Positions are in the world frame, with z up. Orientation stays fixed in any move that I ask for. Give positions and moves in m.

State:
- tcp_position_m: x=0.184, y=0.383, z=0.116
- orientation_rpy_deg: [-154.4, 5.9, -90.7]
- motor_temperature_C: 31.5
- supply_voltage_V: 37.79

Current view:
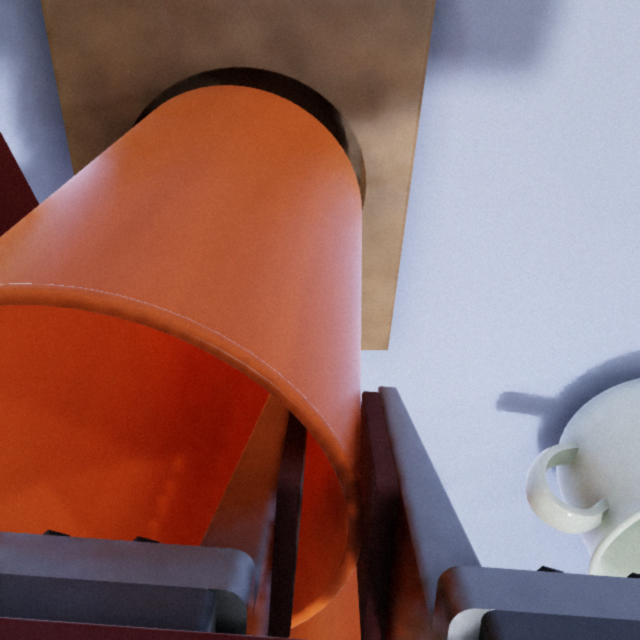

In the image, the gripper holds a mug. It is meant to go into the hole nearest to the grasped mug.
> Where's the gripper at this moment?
x=0.184, y=0.383, z=0.116
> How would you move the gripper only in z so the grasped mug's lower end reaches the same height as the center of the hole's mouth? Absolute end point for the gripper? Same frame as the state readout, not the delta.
x=0.184, y=0.383, z=0.106
